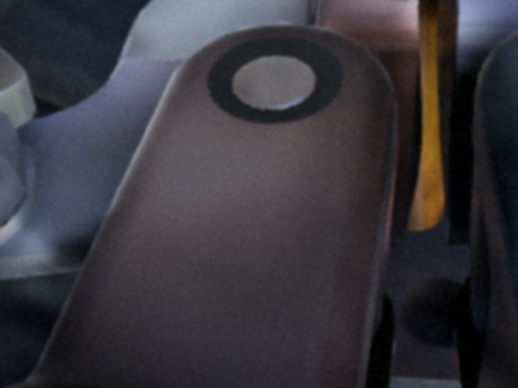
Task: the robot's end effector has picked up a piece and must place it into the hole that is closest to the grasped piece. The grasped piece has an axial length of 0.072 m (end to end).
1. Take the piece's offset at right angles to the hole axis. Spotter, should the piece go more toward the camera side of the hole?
Yes

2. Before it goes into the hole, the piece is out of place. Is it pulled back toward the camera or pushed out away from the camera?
Pushed out

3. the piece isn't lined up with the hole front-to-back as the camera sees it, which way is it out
back, away from the camera

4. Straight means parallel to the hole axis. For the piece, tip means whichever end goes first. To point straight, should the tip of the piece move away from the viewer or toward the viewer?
away

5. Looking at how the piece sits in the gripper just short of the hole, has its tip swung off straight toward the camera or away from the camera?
Its tip has swung 12° toward the camera.

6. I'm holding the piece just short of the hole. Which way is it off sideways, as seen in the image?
Left.

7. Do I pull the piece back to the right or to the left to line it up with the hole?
right

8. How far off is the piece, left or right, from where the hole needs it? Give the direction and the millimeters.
6.1 mm left

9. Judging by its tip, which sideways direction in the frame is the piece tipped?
Right

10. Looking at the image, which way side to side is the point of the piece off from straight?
Right
